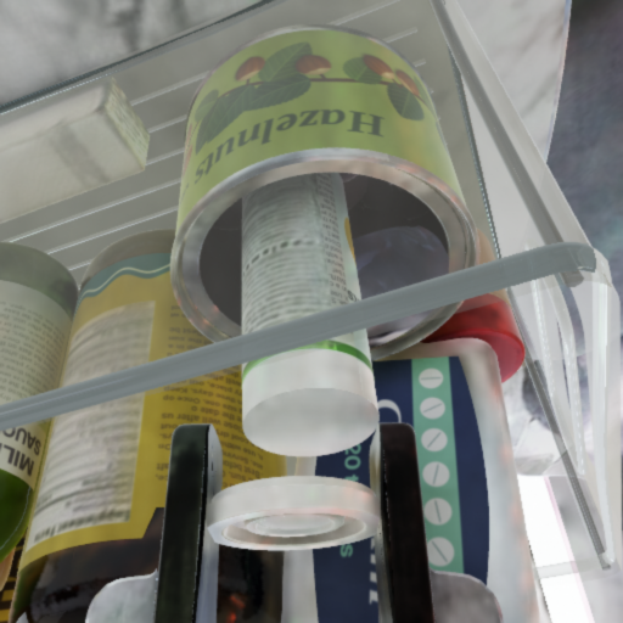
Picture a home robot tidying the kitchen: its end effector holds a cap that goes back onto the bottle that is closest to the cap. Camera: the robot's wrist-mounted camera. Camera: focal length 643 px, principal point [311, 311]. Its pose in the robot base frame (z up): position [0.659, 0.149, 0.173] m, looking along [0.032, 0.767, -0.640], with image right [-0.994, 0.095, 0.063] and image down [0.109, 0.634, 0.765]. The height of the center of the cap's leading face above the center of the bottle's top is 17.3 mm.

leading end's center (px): [293, 500]
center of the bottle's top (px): [311, 425]
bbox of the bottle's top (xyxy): [242, 387, 379, 457]
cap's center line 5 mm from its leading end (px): [294, 527]
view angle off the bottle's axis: 60.2 deg
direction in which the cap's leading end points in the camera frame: [-0.04, -0.85, 0.52]
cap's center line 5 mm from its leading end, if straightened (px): [295, 526]
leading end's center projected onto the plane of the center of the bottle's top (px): [290, 421]
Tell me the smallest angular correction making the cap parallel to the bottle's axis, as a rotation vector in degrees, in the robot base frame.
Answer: [8, -2, 0]
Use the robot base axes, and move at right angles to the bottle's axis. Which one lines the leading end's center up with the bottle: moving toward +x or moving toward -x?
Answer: -x
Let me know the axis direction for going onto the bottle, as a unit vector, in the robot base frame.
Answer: [0.00, 0.00, -1.00]
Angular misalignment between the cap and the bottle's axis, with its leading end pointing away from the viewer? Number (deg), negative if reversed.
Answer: -8.2
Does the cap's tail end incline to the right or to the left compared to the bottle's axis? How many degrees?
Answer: 1.2 deg left
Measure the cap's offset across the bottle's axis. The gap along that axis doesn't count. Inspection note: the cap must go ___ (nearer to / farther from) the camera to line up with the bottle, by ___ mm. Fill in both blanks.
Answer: Farther from, 2.3 mm
